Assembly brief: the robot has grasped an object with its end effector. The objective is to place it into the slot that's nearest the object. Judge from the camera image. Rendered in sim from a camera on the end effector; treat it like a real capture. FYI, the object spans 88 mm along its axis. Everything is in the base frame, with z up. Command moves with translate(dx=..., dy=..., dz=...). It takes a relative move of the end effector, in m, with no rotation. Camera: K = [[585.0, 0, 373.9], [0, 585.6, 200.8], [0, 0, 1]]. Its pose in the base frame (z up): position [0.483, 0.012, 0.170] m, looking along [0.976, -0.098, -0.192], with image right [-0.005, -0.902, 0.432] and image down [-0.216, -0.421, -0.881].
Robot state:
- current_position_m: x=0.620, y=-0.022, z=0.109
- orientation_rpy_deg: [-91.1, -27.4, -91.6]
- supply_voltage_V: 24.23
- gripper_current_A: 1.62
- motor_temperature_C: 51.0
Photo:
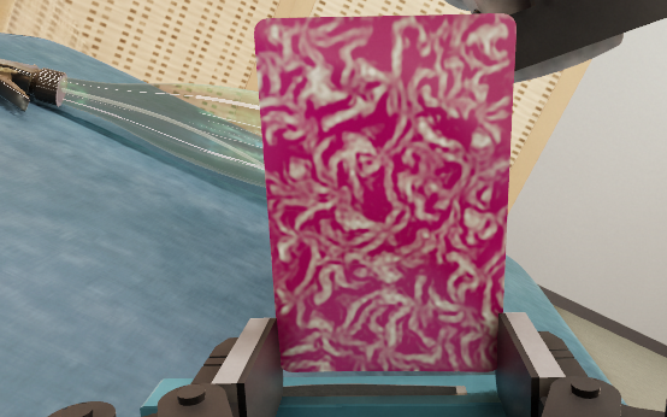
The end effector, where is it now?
x=0.620, y=-0.022, z=0.109

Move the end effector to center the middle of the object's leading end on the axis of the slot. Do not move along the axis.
translate(dx=0.002, dy=0.012, dz=-0.006)
